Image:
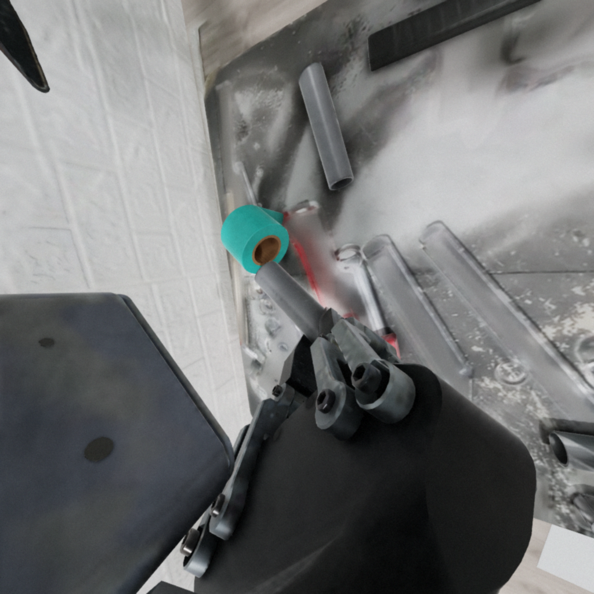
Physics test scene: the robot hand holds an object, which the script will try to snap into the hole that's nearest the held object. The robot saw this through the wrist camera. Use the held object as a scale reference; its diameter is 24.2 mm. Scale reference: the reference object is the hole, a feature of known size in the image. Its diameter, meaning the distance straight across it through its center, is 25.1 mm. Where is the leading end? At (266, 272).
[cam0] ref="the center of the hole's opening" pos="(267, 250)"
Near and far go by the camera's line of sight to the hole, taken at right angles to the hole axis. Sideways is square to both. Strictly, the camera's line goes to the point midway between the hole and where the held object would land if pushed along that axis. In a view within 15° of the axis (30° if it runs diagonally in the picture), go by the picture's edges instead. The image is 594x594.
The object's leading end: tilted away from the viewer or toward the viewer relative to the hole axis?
toward
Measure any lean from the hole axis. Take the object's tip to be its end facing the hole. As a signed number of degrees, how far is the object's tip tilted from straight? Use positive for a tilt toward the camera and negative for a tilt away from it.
+4.0°
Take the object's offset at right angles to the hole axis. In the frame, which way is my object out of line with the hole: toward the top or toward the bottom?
bottom
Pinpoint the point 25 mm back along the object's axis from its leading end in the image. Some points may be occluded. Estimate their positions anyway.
(285, 292)
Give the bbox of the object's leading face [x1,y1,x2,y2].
[254, 260, 277, 284]
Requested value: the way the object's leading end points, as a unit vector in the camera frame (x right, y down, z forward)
[-0.66, -0.66, 0.37]
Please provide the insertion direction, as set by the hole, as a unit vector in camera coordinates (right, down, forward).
[-0.64, -0.63, 0.43]
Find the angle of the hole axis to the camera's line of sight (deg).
50.2
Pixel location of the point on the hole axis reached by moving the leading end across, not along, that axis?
(276, 259)
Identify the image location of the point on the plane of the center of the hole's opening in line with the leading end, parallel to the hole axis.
(257, 263)
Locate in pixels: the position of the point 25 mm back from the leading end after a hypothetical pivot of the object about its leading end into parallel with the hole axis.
(285, 291)
